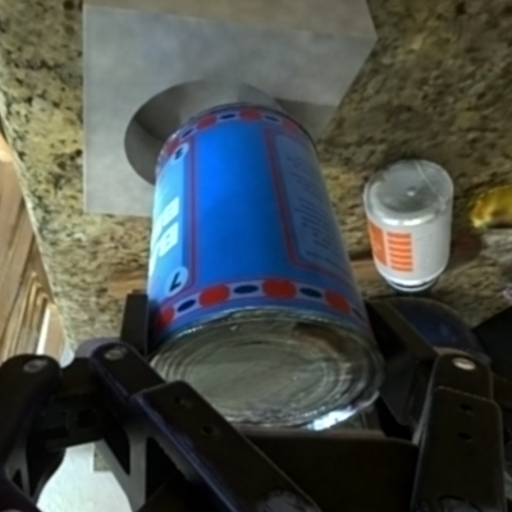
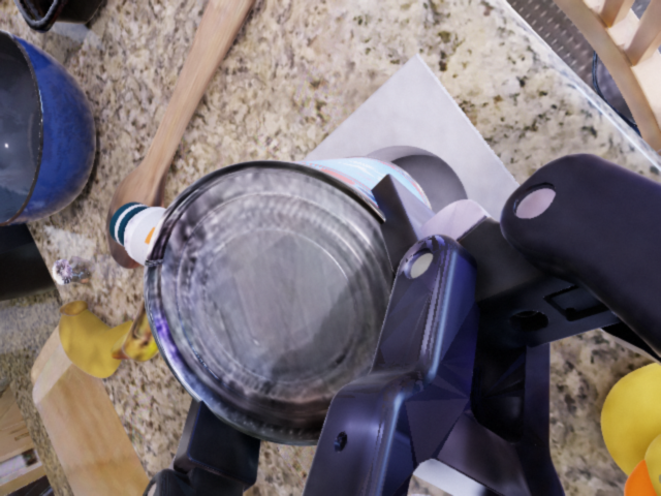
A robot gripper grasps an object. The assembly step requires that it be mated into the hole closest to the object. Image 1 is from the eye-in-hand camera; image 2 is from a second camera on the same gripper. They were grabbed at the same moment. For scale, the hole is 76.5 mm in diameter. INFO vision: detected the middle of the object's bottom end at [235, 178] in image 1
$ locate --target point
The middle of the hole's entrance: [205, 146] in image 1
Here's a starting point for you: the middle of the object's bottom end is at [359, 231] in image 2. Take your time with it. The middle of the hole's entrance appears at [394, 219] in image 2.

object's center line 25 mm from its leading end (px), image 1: [238, 212]
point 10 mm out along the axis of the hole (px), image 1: [206, 162]
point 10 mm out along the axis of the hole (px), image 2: [387, 219]
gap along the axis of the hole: 15.5 mm
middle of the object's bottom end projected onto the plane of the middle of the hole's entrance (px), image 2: [370, 230]
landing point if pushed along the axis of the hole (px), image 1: [232, 152]
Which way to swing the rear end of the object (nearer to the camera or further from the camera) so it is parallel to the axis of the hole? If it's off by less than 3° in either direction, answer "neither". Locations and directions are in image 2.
further
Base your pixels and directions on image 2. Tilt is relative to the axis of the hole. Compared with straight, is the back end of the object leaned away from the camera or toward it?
Toward the camera
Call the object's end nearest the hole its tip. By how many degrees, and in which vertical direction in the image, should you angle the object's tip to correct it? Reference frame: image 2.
9° down
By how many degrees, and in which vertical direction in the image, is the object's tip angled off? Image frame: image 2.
9° up
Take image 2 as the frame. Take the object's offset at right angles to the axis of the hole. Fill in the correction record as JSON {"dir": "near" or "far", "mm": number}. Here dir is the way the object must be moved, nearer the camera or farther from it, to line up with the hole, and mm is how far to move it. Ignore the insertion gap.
{"dir": "near", "mm": 13.5}
